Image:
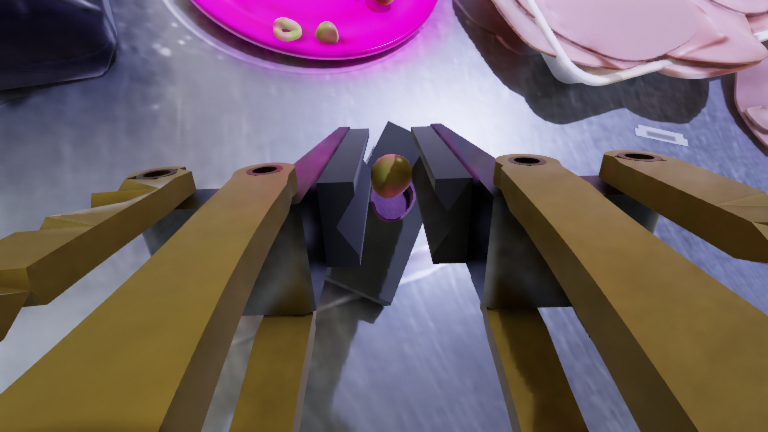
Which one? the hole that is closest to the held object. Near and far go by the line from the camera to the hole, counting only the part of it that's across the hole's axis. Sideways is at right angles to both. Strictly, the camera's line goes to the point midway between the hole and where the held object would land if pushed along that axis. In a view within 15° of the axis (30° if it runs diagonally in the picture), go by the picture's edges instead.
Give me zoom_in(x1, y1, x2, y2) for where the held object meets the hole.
zoom_in(330, 150, 440, 260)
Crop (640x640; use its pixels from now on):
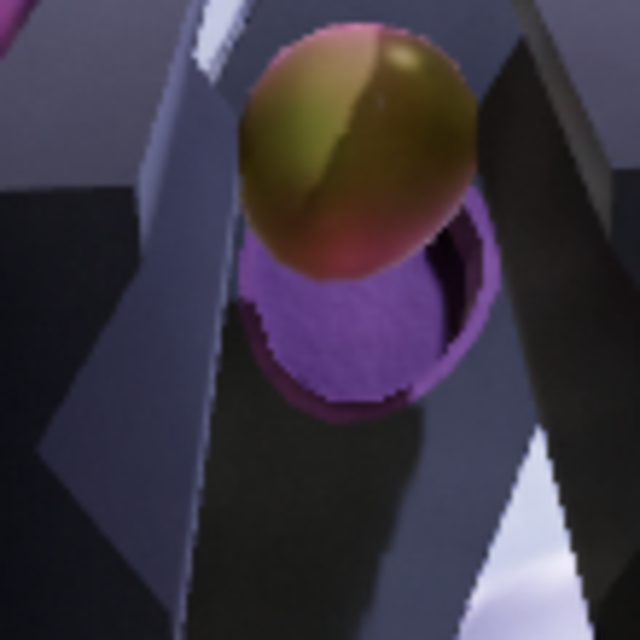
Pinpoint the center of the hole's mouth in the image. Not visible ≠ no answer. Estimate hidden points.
(370, 280)
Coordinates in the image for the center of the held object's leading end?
(351, 173)
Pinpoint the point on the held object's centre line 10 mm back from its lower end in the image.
(378, 93)
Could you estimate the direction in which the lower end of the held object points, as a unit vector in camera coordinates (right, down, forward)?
[-0.16, 0.43, 0.89]
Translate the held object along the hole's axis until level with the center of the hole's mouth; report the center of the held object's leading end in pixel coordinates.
(302, 278)
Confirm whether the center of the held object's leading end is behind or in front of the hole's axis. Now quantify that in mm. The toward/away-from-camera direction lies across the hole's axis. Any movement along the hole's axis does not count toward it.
2.6 mm in front
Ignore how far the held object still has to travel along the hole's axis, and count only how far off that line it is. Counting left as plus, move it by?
-5.0 mm
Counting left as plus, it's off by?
5.0 mm
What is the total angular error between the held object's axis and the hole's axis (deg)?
9
